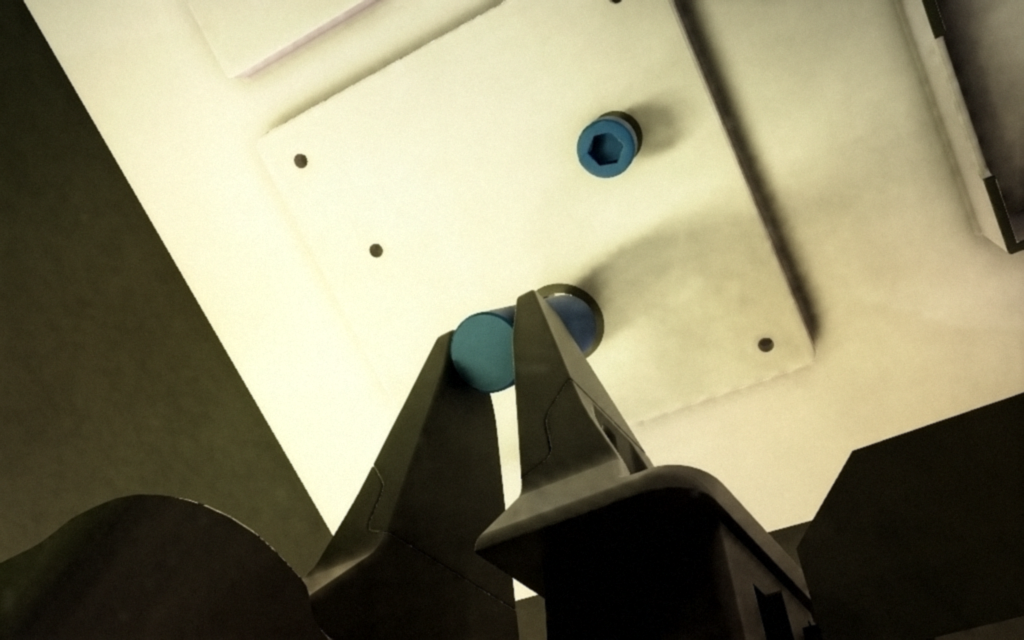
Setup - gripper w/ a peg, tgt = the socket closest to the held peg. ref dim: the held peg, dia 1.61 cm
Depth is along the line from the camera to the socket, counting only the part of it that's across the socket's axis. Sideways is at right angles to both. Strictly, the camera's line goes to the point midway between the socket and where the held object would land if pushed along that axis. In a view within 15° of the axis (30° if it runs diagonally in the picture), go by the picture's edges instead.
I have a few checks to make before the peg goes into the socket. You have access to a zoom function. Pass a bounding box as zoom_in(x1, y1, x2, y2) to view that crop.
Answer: zoom_in(370, 210, 670, 510)
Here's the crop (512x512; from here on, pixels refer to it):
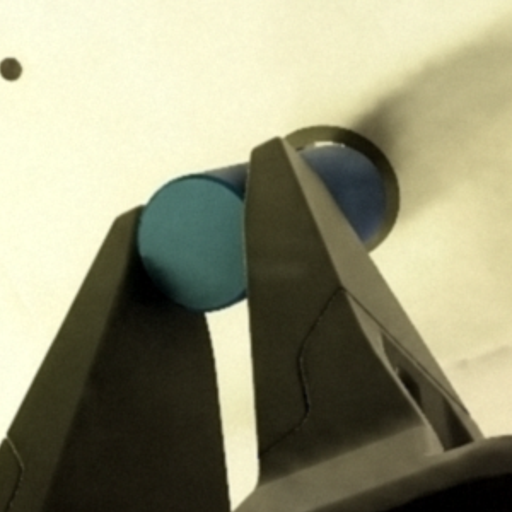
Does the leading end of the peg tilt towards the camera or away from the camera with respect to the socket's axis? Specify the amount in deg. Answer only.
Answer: Away, 7°
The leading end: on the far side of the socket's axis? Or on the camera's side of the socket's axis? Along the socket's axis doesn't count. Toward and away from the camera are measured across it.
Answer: Camera's side
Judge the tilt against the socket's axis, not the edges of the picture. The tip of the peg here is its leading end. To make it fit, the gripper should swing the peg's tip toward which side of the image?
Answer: Left
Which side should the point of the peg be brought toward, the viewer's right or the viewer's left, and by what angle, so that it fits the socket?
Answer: The viewer's left, 14°
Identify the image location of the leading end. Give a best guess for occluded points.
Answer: [334, 198]
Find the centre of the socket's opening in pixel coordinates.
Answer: [326, 195]
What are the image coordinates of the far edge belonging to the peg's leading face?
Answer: [310, 245]
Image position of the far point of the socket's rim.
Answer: [304, 242]
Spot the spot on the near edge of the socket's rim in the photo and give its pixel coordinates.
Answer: [350, 147]
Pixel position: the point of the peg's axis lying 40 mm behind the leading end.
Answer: [229, 233]
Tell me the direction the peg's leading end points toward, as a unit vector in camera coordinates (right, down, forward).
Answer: [0.38, -0.10, 0.92]
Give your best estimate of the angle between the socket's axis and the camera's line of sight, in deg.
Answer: 21°
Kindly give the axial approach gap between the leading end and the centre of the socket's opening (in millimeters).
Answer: 6 mm
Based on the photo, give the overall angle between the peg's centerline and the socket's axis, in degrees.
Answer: 16°
